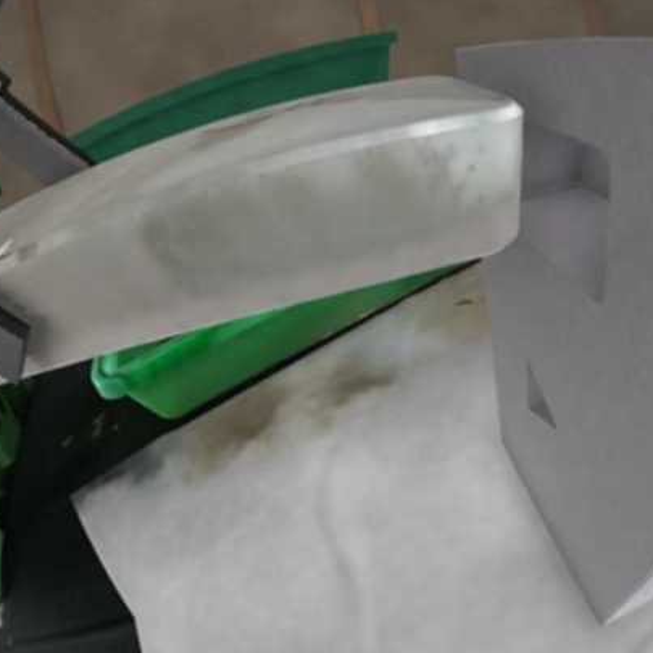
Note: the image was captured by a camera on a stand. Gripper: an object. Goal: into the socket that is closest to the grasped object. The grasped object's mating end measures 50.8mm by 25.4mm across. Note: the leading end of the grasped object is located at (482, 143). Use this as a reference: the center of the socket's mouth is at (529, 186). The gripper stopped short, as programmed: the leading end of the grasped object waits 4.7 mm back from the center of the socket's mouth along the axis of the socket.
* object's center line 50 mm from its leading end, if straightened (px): (249, 203)
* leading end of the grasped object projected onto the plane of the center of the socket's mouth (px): (502, 139)
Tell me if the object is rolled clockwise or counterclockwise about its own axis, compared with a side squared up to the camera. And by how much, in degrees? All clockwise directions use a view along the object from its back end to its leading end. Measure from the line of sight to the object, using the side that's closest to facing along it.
clockwise, 18 degrees
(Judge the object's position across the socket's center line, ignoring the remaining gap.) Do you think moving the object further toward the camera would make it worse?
No
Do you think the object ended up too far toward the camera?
No
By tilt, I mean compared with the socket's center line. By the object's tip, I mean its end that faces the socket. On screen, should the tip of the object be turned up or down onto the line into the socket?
up
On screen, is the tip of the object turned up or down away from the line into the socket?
down
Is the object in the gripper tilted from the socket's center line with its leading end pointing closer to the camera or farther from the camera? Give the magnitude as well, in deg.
farther, 3 degrees
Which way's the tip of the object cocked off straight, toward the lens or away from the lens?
Away
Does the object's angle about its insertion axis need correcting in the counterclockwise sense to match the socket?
Yes.
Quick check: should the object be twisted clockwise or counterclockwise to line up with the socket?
counterclockwise
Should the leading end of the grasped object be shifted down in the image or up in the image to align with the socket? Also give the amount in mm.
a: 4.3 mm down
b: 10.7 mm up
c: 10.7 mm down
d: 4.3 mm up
c
